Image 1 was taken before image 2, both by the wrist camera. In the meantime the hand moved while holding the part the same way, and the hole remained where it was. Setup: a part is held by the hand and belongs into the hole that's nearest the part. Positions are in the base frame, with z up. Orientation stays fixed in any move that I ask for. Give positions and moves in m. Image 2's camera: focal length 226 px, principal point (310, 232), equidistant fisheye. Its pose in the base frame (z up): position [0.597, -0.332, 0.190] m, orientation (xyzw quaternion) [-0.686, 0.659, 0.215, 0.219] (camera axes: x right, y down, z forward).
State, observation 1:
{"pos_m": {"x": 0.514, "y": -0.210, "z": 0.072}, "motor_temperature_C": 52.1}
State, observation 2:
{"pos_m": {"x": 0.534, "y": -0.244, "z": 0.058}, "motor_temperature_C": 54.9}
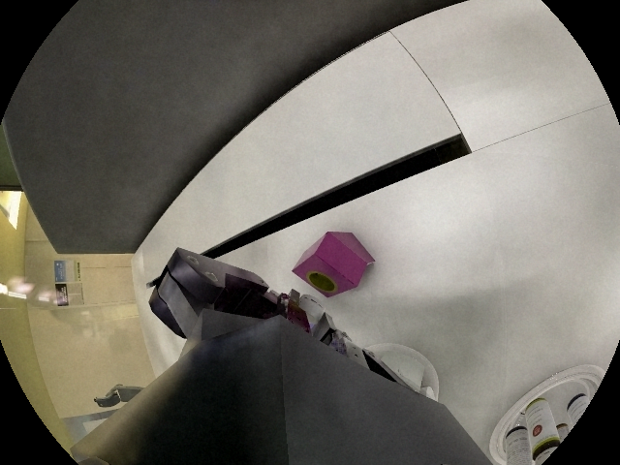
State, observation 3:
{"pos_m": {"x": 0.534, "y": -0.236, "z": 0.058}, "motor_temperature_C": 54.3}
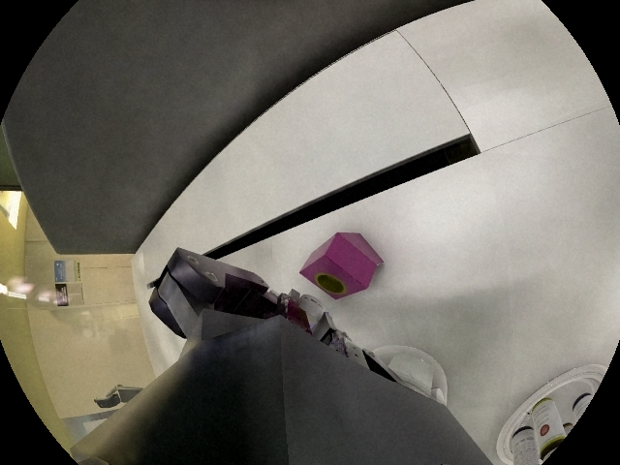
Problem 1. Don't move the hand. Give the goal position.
{"x": 0.534, "y": -0.236, "z": 0.058}
